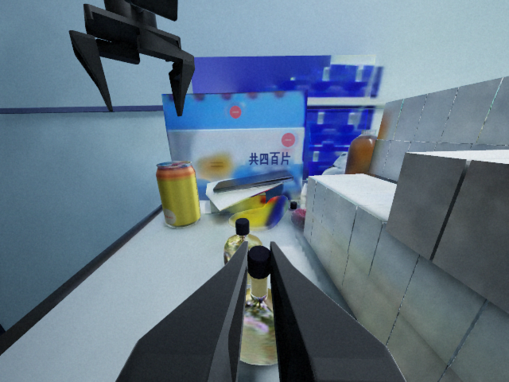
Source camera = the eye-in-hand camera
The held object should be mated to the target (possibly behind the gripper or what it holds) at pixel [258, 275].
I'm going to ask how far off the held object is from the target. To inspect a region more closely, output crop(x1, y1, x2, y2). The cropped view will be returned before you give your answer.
crop(200, 220, 300, 320)
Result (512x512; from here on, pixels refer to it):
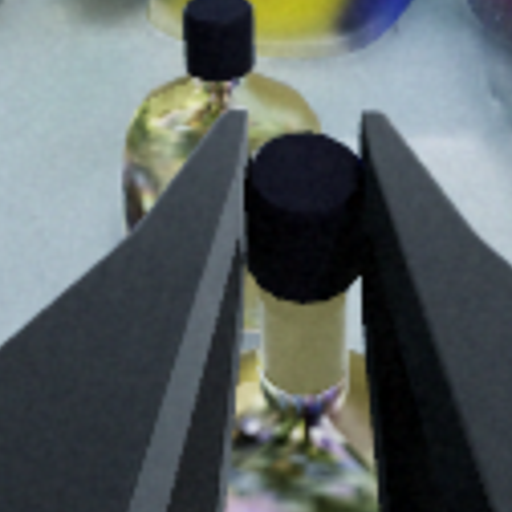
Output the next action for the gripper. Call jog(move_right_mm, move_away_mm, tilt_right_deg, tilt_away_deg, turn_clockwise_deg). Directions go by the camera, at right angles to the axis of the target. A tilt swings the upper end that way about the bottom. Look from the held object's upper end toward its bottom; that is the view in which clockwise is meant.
jog(-0.2, 0.6, -1, 5, 0)
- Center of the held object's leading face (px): (304, 254)
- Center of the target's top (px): (303, 287)
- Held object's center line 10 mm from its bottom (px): (305, 194)
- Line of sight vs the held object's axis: 42°
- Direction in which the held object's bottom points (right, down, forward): [0.01, 0.91, 0.40]
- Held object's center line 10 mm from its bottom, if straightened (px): (303, 189)
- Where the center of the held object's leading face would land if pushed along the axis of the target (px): (305, 290)
